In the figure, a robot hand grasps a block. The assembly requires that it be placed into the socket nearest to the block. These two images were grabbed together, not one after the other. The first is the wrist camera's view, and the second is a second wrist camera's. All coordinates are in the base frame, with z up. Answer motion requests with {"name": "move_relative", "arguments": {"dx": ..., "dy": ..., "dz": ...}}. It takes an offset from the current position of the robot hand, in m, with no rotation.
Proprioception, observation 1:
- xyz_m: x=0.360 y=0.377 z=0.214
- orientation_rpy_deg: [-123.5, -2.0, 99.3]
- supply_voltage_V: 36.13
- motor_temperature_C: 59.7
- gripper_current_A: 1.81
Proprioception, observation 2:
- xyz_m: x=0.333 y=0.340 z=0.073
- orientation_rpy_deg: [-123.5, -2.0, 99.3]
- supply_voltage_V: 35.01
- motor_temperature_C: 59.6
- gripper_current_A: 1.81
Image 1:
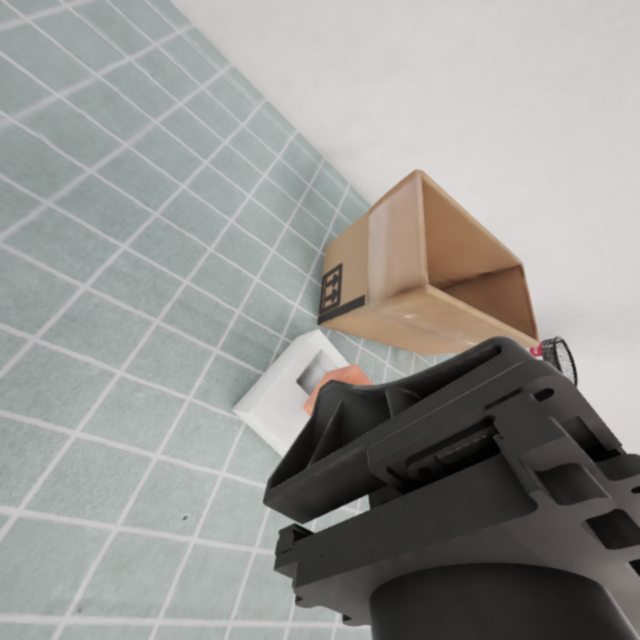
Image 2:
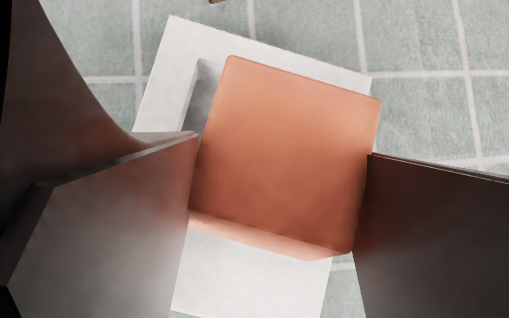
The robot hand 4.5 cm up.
{"name": "move_relative", "arguments": {"dx": 0.000, "dy": 0.000, "dz": 0.045}}

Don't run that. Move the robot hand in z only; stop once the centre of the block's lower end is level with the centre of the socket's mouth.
{"name": "move_relative", "arguments": {"dx": 0.000, "dy": 0.000, "dz": -0.013}}

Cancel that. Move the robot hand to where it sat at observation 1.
{"name": "move_relative", "arguments": {"dx": 0.027, "dy": 0.037, "dz": 0.141}}
